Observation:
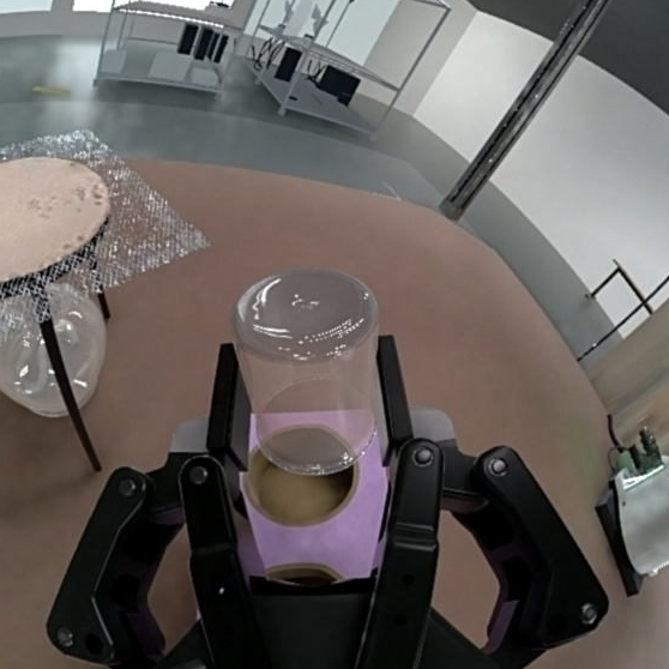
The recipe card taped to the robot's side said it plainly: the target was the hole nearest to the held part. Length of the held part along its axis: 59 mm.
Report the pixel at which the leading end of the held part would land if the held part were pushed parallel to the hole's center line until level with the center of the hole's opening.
[322, 460]
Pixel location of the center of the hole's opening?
[300, 471]
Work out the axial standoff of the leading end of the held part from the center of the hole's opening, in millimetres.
34.1 mm
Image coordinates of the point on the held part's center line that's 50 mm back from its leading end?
[305, 321]
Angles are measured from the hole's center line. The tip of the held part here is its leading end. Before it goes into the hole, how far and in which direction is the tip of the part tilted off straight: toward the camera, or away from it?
2° toward the camera
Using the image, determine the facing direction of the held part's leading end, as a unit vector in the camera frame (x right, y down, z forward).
[0.08, 0.79, 0.60]
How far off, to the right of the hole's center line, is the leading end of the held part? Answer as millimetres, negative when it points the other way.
10.8
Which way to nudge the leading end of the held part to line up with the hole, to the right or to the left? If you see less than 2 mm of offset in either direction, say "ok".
Left
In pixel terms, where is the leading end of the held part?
[316, 420]
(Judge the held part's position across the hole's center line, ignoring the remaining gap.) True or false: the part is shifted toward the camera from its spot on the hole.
False
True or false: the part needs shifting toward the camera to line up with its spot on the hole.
True
